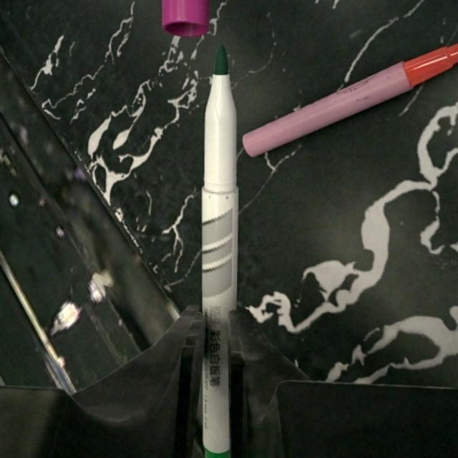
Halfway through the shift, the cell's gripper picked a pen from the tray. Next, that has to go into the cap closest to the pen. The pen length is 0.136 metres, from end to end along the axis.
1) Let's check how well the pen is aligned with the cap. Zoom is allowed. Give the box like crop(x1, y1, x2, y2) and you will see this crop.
crop(150, 0, 310, 160)
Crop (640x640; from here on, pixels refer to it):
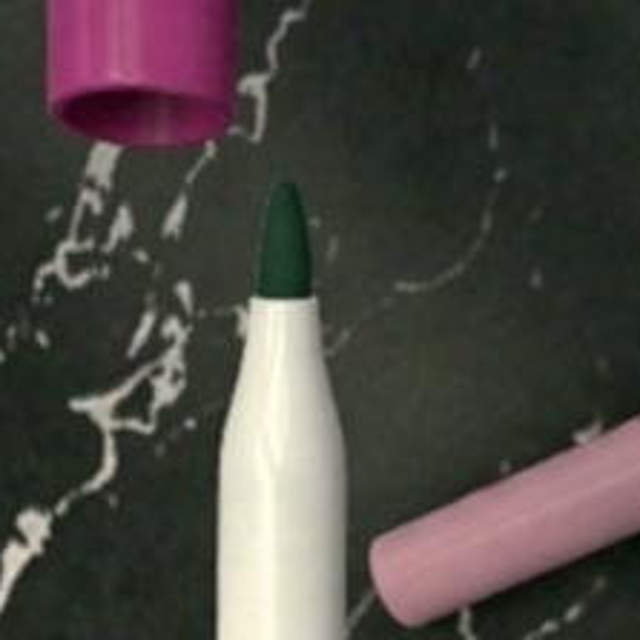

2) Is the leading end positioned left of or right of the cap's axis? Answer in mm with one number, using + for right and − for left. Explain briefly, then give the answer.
Leading end at (285, 179), cap at (141, 118)
Gap along the axis ≈ 2.1 mm
Pushed straight in, it lands at (285, 143)
Its miss has a component of 144.4 px right
Scale that way ≈ 16.98 px/mm
Offset = 144.4 / 16.98 = 8.5 mm
So: 8.5

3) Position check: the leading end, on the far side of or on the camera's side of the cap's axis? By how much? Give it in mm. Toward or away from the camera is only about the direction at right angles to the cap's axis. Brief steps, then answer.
Leading end at (285, 179), cap at (141, 118)
Gap along the axis ≈ 2.1 mm
Pushed straight in, it lands at (285, 143)
Its miss has a component of 19.3 px away from the camera
Scale that way ≈ 5.67 px/mm
Offset = 19.3 / 5.67 = 3.4 mm
So: Far side, 3.4 mm

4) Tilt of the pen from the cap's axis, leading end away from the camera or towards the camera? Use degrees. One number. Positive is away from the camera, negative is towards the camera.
-19

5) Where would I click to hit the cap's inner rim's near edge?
(139, 89)

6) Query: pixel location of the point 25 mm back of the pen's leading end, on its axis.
(282, 588)

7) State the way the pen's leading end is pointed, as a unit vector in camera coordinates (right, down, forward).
[0.01, -0.92, -0.39]

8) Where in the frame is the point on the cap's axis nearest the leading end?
(141, 156)
